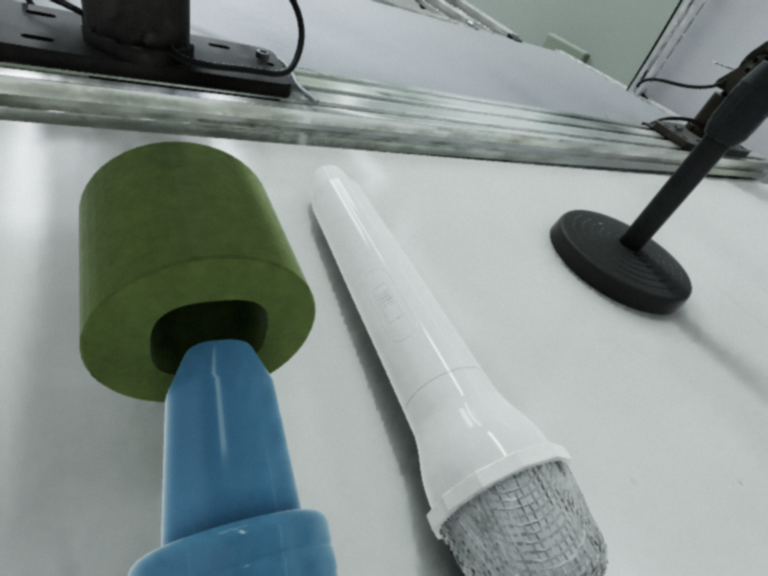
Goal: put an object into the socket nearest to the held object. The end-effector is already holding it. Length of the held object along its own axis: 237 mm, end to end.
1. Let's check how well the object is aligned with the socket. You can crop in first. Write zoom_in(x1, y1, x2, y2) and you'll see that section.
zoom_in(50, 186, 440, 576)
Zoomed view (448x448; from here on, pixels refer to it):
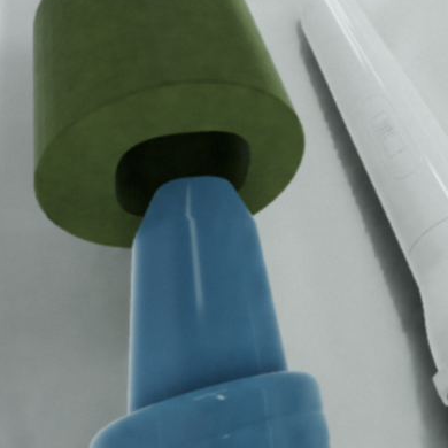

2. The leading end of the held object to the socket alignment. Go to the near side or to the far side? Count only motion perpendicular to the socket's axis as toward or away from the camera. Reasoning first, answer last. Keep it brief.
Leading end at (192, 197), socket at (186, 176)
Gap along the axis ≈ 3.3 mm
Pushed straight in, it lands at (189, 184)
Its miss has a component of 8.5 px to the far side
Scale that way ≈ 3.21 px/mm
Offset = 8.5 / 3.21 = 2.6 mm
So: near side

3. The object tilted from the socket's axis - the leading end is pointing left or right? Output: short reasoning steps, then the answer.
Leading end at (192, 197)
30 mm back along its center line: (208, 367)
If it were straight, that would be at (229, 351)
The difference has a component of 25.5 px left
At about 7.07 px/mm, that's 25.5 / 7.07 = 3.6 mm
Its back end leans asin(3.6 / 30) = 7° that way, so its leading end points right
So: right

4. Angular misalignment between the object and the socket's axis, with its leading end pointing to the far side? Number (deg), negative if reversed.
-8

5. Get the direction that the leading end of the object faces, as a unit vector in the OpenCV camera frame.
[-0.28, -0.81, 0.52]
